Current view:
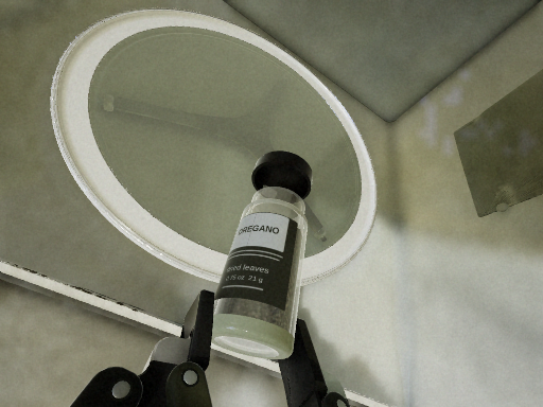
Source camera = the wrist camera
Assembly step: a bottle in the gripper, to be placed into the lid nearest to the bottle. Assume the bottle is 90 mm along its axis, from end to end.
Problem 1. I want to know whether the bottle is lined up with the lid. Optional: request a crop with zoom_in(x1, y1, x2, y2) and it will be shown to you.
zoom_in(150, 40, 460, 350)
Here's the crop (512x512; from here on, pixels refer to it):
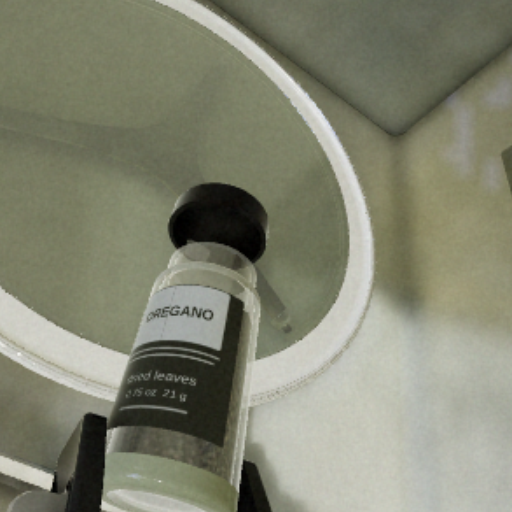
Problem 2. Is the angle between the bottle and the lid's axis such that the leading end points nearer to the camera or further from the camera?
Further
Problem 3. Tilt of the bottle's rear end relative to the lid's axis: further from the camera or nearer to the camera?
Nearer
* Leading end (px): (212, 273)
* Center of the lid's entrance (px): (216, 238)
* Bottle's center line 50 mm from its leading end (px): (187, 381)
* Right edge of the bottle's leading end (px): (255, 284)
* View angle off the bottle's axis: 50 deg
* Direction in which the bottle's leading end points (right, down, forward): [0.19, -0.74, 0.64]
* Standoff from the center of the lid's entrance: 1.8 cm
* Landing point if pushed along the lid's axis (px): (220, 242)
